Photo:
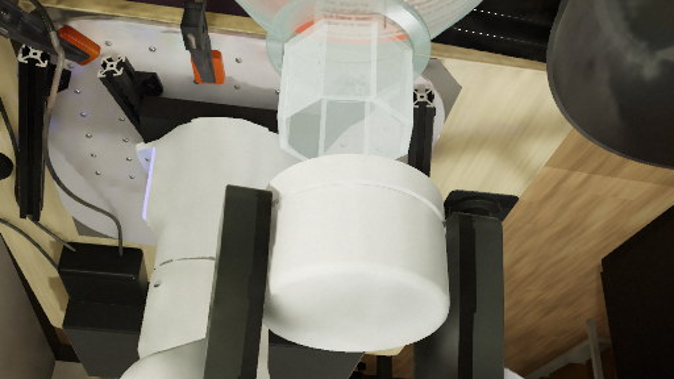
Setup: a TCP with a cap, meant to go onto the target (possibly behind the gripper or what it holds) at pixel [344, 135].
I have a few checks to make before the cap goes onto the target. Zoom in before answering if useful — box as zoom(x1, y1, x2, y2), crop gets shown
zoom(200, 20, 540, 360)
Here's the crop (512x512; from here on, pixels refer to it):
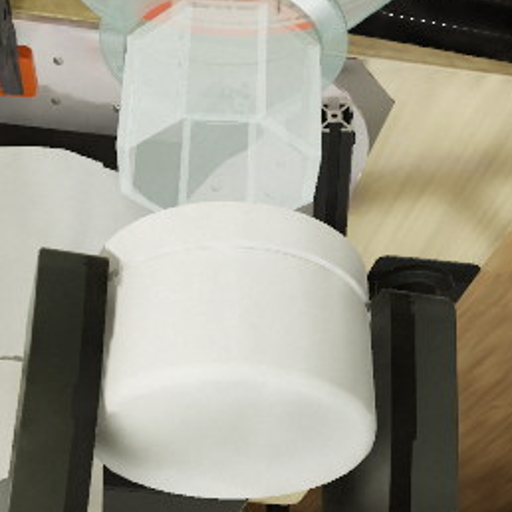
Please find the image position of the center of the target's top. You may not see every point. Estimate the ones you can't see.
(218, 174)
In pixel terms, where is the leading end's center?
(229, 283)
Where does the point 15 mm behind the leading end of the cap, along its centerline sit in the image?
(226, 400)
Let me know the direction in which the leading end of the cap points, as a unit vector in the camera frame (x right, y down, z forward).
[0.03, -0.81, 0.58]
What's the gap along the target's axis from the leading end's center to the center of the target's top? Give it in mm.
14.9 mm
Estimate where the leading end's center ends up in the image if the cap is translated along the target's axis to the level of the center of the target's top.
(232, 175)
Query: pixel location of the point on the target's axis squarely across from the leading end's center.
(213, 282)
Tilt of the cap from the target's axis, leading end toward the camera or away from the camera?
away
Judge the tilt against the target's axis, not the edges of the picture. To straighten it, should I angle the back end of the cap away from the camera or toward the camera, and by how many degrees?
Away from the camera, 5.3 degrees
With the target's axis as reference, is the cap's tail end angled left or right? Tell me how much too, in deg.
0.5° right
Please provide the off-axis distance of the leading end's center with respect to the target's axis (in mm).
1.8
